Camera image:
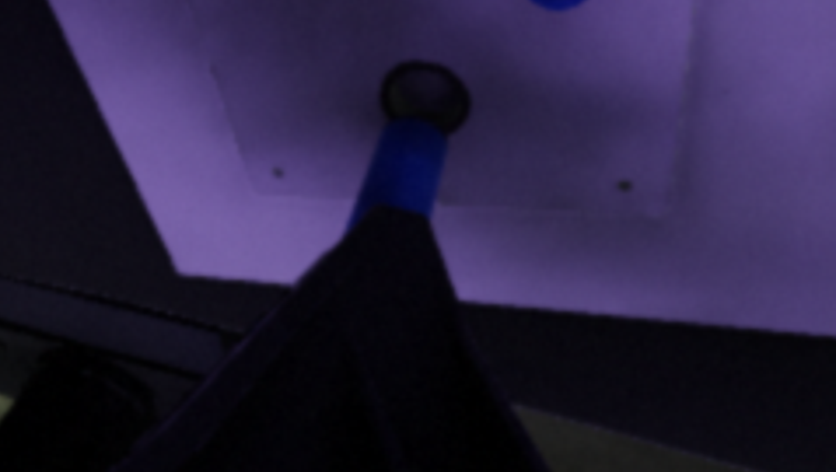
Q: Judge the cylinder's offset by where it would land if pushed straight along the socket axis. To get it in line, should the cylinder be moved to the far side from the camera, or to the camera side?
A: To the camera side, 5.7 mm.
